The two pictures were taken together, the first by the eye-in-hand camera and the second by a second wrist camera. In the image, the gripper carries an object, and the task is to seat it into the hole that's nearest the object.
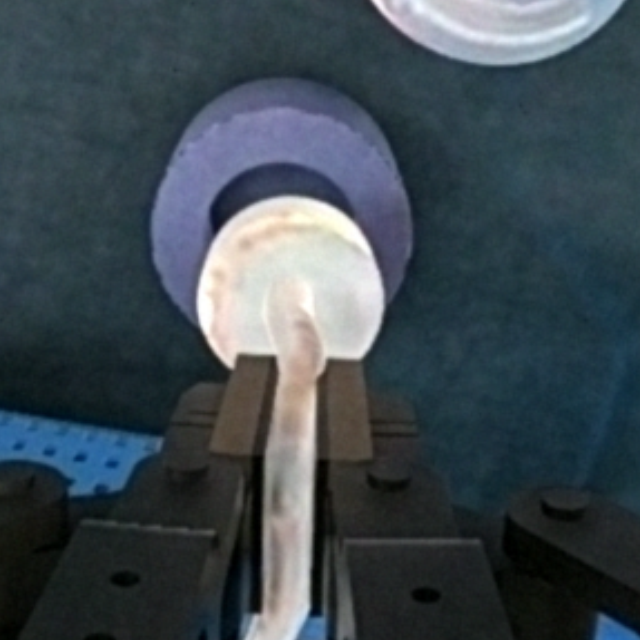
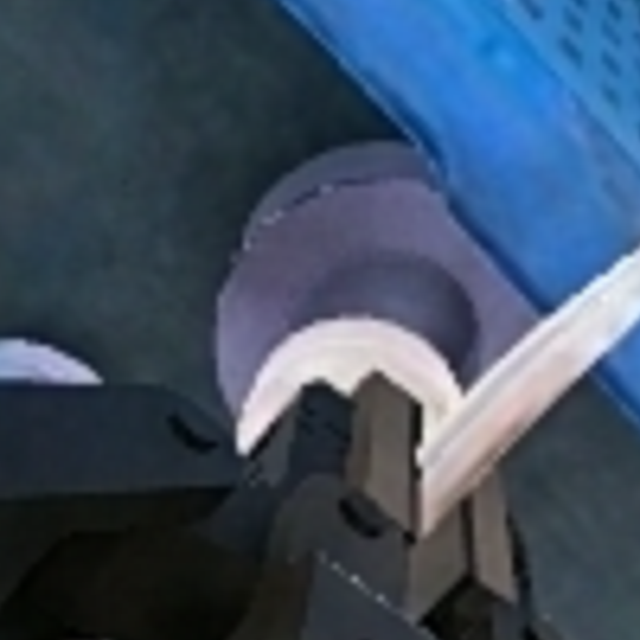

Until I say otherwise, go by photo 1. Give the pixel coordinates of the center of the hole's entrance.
(280, 237)
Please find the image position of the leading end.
(290, 278)
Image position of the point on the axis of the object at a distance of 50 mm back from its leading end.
(290, 376)
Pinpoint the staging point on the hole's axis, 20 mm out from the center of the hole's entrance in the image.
(279, 270)
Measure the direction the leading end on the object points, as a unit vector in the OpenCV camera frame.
[-0.06, -0.20, 0.98]
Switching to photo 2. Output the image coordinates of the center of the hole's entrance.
(382, 346)
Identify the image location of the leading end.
(357, 415)
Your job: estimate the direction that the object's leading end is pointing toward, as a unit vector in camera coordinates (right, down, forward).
[0.03, -0.41, 0.91]
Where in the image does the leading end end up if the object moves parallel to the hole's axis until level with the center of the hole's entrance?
(360, 351)
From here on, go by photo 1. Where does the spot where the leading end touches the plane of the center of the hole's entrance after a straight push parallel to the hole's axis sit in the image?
(291, 224)
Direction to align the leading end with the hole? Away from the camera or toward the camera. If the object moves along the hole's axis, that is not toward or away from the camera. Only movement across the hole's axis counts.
away
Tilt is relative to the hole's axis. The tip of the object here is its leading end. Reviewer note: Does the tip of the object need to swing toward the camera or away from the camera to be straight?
The tip needs to swing 5° toward the camera.
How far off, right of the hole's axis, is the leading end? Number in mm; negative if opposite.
+2
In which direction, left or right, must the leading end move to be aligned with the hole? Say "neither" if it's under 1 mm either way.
left
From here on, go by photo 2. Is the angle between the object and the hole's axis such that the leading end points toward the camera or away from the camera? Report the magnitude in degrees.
toward, 4°
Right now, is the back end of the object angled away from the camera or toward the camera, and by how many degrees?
Away from the camera, 4 degrees
